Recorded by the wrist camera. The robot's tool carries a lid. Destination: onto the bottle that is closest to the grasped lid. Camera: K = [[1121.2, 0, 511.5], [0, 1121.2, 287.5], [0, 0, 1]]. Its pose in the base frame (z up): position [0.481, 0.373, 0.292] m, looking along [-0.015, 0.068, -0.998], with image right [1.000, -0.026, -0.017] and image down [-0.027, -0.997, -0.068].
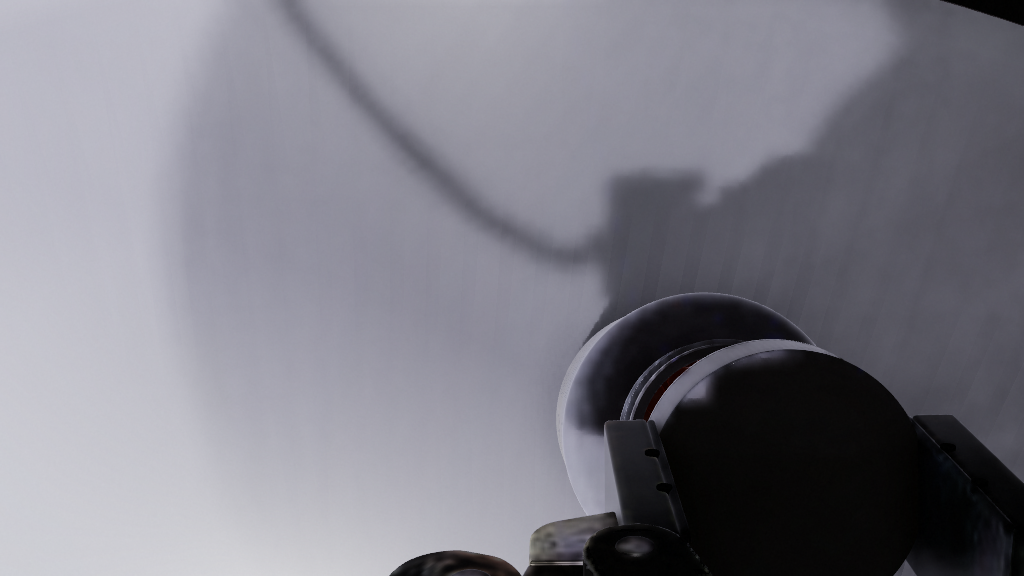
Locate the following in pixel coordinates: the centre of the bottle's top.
(729, 444)
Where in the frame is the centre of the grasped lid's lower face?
(769, 471)
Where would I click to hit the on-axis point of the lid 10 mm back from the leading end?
(786, 486)
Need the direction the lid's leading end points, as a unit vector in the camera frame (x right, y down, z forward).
[0.00, -0.06, 1.00]
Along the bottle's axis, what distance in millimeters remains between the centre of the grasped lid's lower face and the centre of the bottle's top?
Hard to tell when looking along the axis: roughly 19 to 40 mm. A look from the side would help.
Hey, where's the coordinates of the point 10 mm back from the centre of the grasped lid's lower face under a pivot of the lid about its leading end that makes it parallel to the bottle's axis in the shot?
(785, 477)
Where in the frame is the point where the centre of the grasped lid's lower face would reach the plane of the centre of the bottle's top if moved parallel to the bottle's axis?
(738, 457)
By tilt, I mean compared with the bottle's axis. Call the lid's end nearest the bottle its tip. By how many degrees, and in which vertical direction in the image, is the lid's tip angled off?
7.3° up
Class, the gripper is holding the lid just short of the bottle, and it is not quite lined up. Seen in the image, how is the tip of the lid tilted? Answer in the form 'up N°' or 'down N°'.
up 7.3°
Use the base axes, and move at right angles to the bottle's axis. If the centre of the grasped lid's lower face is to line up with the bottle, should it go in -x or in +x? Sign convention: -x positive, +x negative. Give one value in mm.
+1
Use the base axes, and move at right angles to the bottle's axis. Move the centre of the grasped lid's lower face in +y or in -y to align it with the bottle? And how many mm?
+y, 2 mm
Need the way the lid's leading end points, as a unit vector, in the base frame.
[-0.01, 0.13, -0.99]
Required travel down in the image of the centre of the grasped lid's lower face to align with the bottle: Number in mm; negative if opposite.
-2
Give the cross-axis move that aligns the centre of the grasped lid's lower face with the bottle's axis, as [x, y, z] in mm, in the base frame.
[-1.4, 2.1, 0.0]
